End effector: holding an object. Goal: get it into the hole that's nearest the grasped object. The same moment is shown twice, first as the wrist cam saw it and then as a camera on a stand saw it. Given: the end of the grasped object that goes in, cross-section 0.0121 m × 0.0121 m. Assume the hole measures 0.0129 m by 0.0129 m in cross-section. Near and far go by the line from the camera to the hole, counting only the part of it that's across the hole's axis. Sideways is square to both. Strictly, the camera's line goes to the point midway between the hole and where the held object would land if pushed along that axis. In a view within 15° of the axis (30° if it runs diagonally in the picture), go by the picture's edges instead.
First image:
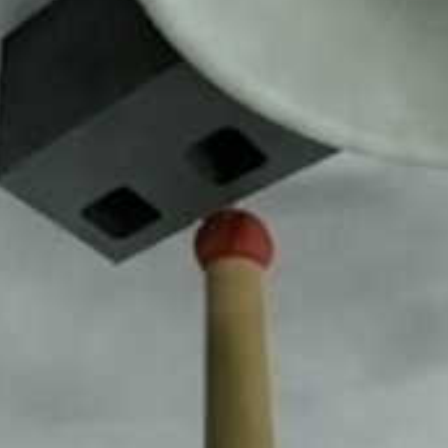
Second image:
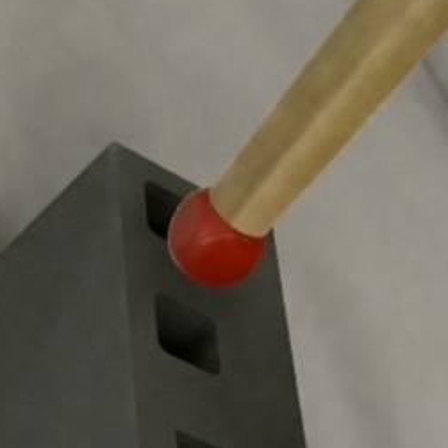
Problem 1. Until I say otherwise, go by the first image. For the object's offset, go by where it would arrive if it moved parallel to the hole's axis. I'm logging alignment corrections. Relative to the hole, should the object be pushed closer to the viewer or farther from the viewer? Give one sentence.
It should be pushed closer to the viewer.
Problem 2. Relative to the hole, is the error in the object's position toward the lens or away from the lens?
Away from the lens
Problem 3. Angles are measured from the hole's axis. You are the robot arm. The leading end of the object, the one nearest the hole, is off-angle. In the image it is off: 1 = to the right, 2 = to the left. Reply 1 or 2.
1
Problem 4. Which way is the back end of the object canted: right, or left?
It's canted left.
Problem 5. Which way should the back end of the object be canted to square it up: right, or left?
It should be canted right.
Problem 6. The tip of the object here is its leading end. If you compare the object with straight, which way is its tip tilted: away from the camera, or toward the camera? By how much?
Toward the camera, 7 degrees
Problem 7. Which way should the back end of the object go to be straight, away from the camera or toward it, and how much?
Toward the camera, 7 degrees.
